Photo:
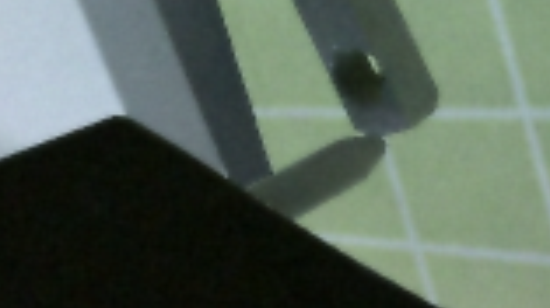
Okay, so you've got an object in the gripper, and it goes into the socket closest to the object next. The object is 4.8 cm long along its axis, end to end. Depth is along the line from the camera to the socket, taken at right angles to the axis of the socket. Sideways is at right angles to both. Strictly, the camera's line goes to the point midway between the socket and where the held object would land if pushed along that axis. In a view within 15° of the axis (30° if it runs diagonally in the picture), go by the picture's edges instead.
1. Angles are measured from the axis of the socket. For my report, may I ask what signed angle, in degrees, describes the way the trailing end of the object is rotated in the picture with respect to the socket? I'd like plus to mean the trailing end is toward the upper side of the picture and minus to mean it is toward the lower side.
+6°

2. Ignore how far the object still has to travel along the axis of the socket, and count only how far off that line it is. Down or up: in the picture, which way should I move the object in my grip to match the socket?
up

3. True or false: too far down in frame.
True

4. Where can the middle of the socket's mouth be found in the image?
(357,77)

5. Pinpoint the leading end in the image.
(381,143)

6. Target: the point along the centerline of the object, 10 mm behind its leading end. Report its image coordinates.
(319,177)

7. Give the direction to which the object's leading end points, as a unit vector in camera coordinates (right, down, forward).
[0.70, -0.25, 0.66]

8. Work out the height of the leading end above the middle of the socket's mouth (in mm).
2.8 mm

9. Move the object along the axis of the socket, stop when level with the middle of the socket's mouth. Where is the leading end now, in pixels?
(395,132)
